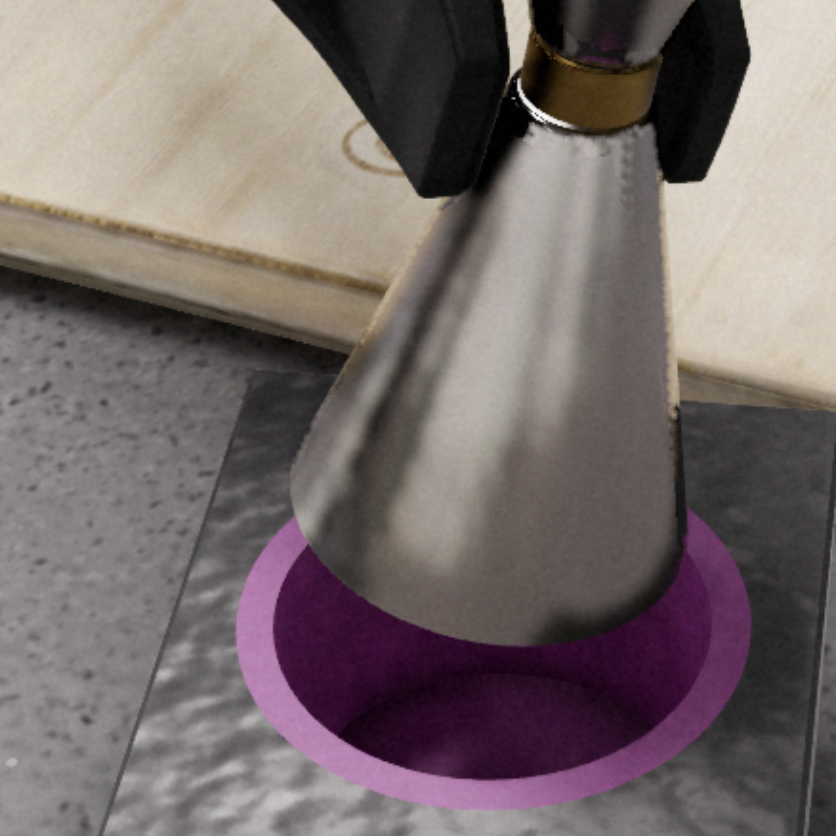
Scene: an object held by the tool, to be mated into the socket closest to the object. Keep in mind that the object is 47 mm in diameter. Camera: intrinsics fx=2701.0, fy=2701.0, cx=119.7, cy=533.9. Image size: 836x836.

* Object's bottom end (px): (488, 503)
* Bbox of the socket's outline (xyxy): [273, 471, 711, 778]
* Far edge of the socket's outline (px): (484, 471)
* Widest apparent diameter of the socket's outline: 438 px
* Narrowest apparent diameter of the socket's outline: 307 px
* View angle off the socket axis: 45 degrees
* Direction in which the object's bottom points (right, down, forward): [-0.08, 0.72, 0.69]
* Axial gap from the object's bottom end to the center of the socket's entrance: 13 mm
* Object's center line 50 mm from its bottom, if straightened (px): (475, 154)
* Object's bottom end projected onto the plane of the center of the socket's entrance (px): (490, 582)
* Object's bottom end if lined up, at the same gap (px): (486, 537)
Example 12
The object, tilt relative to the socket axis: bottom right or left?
Left
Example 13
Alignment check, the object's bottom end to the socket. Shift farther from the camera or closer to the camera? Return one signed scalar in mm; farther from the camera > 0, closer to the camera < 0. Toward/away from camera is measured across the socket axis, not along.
-6
